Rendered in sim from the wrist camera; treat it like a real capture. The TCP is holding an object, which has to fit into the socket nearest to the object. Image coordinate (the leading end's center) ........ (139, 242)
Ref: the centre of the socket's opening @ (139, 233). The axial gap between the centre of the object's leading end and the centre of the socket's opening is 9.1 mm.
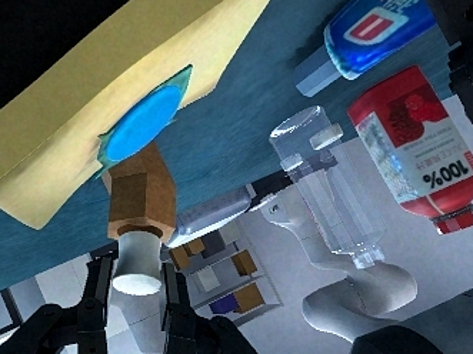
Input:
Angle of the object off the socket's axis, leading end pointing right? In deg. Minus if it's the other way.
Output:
1
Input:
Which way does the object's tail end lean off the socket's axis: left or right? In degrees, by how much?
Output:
Left, 1°
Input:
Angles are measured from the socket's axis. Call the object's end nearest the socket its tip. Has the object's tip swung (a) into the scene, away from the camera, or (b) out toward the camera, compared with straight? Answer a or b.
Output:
a
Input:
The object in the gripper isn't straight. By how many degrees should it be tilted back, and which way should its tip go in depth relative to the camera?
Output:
10°, tip toward the camera
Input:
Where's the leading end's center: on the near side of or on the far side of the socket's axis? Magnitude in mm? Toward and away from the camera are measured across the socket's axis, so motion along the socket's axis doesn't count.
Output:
Can't tell exactly from this view: probably between 9.0 mm to the near side and 2.0 mm to the far side. I'd look again from closer, or from another side.
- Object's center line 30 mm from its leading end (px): (137, 284)
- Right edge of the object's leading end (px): (161, 244)
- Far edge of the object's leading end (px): (139, 253)
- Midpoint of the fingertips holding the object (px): (136, 278)
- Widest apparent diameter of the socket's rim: 46 px
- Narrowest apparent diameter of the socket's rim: 18 px
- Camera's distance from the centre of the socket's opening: 21.8 cm
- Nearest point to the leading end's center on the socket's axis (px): (139, 245)
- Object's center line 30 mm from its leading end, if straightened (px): (137, 287)
